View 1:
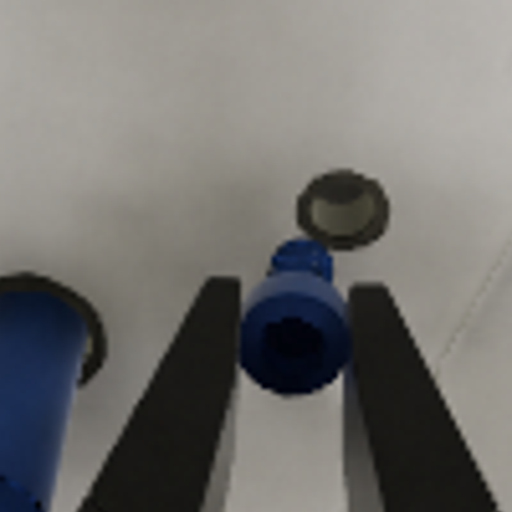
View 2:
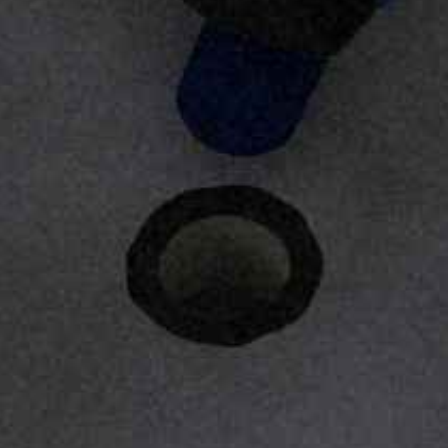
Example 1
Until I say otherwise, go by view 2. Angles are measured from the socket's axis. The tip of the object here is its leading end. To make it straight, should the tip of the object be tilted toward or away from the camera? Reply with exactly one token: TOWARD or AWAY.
TOWARD

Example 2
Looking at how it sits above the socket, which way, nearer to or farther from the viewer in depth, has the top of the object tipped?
Toward the viewer

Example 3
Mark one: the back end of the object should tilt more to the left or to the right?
left

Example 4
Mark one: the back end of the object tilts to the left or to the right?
right

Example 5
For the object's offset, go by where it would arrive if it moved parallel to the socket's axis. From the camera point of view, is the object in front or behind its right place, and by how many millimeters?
Behind, 6.5 mm

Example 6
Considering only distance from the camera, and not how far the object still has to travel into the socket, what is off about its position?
It is too far from the camera

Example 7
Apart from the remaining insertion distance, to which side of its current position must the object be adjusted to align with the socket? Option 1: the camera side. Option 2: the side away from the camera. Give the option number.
1

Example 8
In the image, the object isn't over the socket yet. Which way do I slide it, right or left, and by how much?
Left, 0.7 mm

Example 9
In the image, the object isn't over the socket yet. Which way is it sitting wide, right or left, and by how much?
Right, 0.7 mm

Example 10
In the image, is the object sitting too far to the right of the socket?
Yes
